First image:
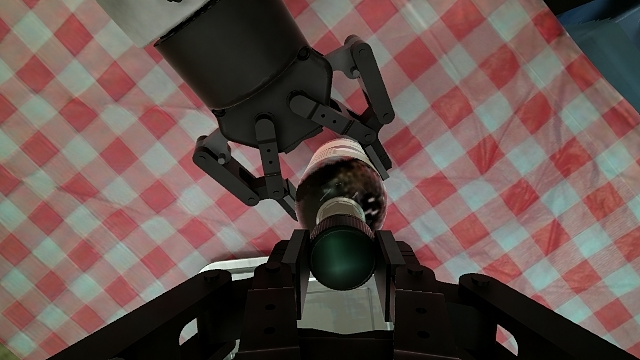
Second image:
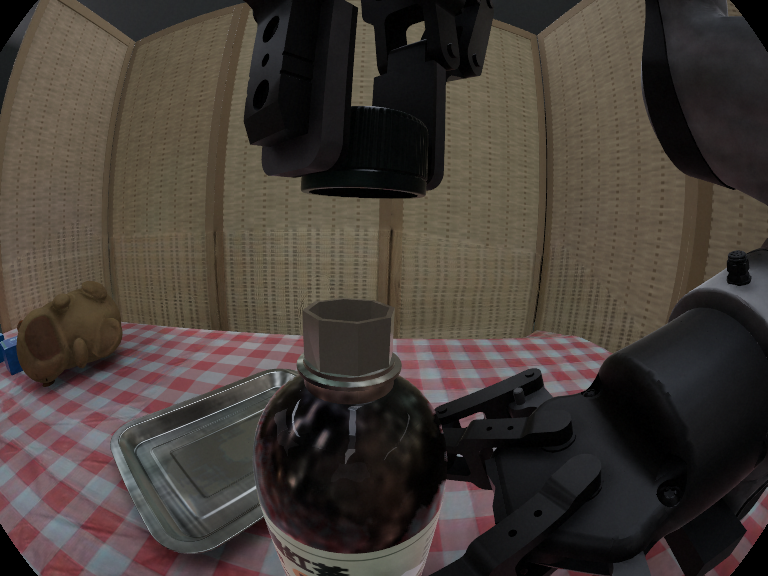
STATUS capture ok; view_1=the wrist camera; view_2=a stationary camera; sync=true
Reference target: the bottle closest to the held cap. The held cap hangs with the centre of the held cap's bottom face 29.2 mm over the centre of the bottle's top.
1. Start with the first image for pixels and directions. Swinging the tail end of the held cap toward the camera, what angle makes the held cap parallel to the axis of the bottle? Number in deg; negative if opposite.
-0.9
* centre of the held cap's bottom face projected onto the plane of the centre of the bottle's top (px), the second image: [359, 312]
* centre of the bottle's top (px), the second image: [349, 308]
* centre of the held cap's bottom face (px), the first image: [342, 244]
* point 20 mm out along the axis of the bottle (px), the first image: [340, 245]
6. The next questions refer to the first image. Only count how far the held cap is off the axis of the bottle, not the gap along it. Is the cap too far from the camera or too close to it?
Too close to the camera, by 4.3 mm.
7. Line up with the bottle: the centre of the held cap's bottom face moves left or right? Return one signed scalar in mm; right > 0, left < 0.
-0.6
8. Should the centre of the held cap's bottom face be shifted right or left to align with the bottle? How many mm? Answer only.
0.6 mm left
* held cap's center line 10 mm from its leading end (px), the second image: [365, 153]
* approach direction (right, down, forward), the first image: [0.06, -0.22, 0.97]
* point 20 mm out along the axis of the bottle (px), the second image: [350, 231]
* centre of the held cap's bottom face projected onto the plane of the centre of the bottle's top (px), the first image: [341, 222]
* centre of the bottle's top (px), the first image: [340, 230]
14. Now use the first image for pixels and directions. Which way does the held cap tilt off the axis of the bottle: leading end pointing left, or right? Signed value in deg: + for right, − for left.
-0.2
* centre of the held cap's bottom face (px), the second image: [363, 193]
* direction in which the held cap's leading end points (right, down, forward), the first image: [0.05, -0.20, 0.98]
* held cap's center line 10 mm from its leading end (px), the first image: [342, 252]
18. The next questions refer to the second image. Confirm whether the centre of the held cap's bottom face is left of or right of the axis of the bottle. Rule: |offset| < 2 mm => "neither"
right
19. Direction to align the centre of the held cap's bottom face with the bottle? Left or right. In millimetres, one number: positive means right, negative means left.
-2.7
